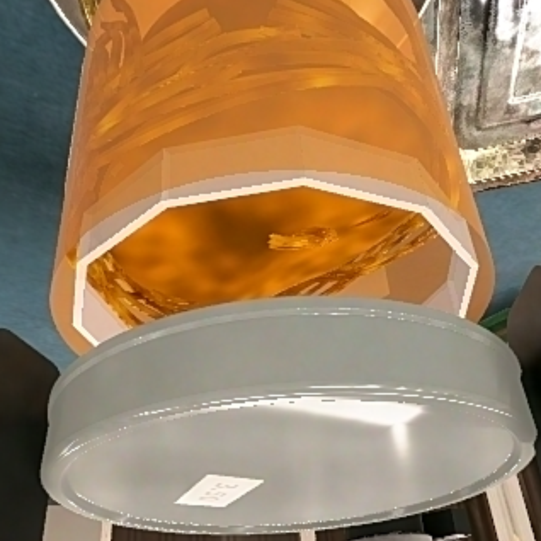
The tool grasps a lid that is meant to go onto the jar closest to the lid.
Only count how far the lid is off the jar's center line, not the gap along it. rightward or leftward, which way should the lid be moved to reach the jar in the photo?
leftward
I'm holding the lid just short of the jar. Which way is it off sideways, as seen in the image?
Right.
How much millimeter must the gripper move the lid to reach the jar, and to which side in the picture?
1 mm to the left
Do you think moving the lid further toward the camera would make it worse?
No
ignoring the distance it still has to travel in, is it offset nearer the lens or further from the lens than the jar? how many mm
further from the lens, 6 mm
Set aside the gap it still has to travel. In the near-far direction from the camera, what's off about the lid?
It's too far from the camera.
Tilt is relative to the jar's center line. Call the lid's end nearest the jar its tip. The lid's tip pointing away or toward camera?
away
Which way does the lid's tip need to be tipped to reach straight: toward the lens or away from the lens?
Toward the lens, by 2°.
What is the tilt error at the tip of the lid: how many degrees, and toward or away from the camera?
2° away from the camera
